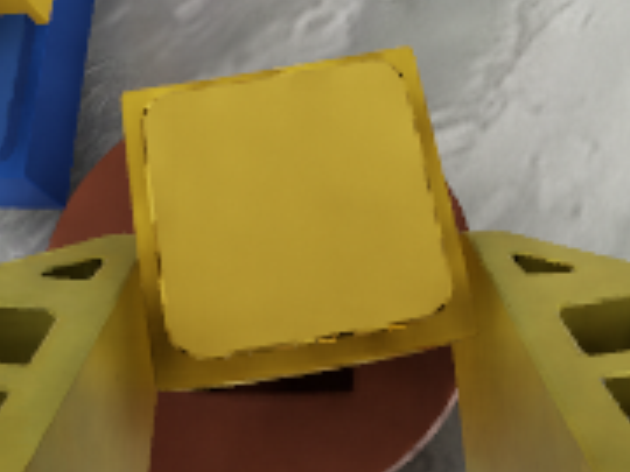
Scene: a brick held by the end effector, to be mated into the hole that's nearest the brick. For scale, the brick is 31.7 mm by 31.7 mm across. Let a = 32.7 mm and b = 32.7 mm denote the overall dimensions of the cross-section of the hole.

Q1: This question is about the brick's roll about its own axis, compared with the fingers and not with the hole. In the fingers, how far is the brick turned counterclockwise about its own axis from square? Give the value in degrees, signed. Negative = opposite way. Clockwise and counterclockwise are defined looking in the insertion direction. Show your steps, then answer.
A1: Across its leading end, its midline runs from [184, 282] to [403, 244]
Square in the fingers, that would run from [183, 263] to [406, 263]
So it's rolled about 10° counterclockwise
Answer: 10
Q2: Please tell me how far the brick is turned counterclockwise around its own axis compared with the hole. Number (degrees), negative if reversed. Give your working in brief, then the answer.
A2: Across its leading end, its midline runs from [184, 282] to [403, 244]
Matched to the hole, that would run from [183, 264] to [406, 262]
So it's rolled about 10° counterclockwise
Answer: 10
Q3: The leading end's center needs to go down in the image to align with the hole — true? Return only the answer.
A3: Yes
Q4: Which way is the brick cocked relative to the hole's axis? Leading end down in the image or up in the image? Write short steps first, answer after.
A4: Leading end at [294, 265]
30 mm back along its center line: [292, 228]
If it were straight, that would be at [244, 202]
The difference has a component of 26.8 px down in the image
At about 8.56 px/mm, that's 26.8 / 8.56 = 3.1 mm
Its tail end leans asin(3.1 / 30) = 6° that way, so its leading end points up in the image
Answer: Up
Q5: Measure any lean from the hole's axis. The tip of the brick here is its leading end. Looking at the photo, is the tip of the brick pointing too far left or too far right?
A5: It's pointing too far left.
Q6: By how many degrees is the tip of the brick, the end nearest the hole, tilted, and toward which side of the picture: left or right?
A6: 10° to the left
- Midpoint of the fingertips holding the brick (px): [308, 267]
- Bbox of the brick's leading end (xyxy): [170, 142, 426, 389]
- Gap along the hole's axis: 8.7 mm
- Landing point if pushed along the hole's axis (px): [305, 278]
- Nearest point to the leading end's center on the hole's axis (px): [231, 277]
